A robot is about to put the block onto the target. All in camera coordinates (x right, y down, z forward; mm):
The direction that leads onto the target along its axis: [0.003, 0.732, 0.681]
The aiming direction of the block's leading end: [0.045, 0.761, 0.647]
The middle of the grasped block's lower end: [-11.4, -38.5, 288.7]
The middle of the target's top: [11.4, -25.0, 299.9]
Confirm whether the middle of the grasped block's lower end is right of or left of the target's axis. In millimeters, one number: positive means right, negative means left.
-22.7
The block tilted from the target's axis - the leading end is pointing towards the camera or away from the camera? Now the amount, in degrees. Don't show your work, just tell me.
towards, 3°
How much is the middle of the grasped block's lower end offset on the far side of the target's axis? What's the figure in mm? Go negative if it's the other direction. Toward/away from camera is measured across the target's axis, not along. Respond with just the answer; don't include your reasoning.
1.1
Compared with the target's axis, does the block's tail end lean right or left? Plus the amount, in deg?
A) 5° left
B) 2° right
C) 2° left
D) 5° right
C
